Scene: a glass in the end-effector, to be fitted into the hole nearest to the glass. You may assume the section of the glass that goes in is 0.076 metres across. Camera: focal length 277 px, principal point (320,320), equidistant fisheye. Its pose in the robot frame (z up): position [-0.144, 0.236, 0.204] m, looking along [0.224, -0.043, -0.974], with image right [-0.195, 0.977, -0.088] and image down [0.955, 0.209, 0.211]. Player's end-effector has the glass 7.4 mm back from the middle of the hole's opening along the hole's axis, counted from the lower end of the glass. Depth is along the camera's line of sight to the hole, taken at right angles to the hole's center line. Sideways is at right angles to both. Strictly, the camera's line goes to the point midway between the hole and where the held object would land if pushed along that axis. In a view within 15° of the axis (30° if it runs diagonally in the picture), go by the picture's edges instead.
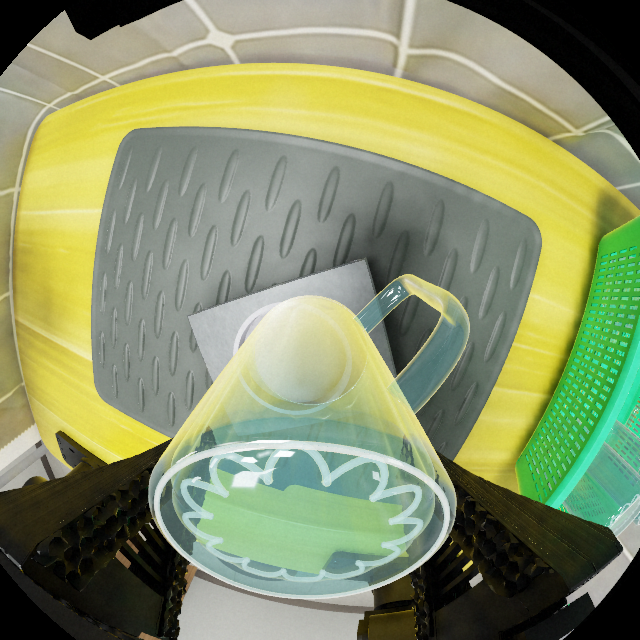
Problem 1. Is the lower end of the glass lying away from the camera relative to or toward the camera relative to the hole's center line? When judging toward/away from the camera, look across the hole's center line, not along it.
Toward

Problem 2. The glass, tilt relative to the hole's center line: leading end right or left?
Left

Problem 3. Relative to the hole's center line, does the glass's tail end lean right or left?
Right

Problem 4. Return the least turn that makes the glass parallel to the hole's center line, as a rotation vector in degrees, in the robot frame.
[6, 1, 0]

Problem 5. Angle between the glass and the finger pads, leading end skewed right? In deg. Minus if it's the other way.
-1

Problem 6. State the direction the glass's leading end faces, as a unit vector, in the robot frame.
[0.01, -0.10, -0.99]

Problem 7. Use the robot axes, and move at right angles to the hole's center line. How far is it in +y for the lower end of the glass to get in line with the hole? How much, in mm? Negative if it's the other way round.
-12.8

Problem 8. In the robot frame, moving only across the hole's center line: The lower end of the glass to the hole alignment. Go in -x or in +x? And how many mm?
+x, 11.7 mm
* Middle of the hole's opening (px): (290,362)
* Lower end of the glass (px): (310,354)
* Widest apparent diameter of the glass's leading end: 117 px
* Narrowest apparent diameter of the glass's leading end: 110 px
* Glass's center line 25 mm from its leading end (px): (309,369)
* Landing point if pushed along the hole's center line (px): (311,350)
